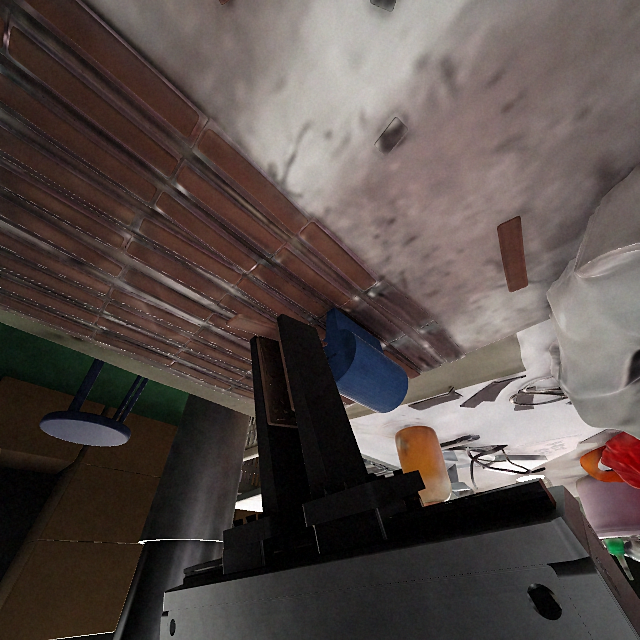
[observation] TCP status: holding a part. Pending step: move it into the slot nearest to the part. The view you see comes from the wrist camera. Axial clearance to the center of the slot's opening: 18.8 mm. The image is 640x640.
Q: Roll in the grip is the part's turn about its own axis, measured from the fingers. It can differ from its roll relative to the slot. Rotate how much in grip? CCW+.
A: +9°

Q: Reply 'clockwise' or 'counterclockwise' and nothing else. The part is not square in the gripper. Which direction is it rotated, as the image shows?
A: clockwise

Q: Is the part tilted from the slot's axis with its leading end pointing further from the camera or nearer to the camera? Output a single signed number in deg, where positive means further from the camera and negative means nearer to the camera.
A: 15

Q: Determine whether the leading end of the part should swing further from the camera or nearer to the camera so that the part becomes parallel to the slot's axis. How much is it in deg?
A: 15° nearer

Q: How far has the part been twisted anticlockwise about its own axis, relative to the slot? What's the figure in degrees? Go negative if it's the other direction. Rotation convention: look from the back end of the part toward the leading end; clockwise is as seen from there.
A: -5

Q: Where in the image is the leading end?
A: (321, 347)

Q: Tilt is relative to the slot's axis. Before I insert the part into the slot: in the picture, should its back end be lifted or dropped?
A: Lifted

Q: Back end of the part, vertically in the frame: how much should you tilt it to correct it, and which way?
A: 9°, up

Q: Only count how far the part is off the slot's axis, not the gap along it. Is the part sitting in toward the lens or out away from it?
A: in

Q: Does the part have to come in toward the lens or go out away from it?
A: out

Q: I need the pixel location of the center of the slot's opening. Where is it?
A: (332, 355)

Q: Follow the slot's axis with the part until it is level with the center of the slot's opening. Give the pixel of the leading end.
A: (341, 359)

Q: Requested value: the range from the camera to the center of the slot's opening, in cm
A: 18.8 cm

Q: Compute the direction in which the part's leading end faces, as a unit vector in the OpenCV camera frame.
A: [0.63, 0.27, 0.73]

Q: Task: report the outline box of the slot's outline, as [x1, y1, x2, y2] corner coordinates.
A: [325, 350, 340, 360]

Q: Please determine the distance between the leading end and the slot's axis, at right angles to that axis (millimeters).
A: 9.9
